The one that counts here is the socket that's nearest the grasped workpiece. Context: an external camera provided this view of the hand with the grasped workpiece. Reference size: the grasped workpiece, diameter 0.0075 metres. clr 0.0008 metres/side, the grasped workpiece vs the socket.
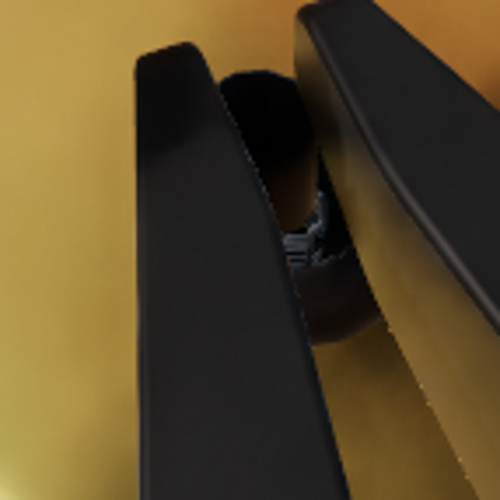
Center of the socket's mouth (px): [294, 206]
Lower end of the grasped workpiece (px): [258, 197]
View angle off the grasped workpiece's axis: 26°
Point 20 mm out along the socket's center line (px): [294, 120]
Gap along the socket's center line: 4.5 mm
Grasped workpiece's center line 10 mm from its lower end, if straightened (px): [256, 155]
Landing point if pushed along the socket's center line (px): [259, 214]
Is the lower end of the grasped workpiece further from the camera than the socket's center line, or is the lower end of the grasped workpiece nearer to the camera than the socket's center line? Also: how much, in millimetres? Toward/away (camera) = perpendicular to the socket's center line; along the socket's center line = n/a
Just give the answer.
Nearer, 0.6 mm
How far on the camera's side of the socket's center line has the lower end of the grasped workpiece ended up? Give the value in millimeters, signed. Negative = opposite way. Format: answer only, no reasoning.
0.6
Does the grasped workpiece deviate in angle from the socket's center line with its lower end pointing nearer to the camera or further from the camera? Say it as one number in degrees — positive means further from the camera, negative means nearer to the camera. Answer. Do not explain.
-9
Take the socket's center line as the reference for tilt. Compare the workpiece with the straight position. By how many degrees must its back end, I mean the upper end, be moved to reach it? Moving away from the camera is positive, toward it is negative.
-9°
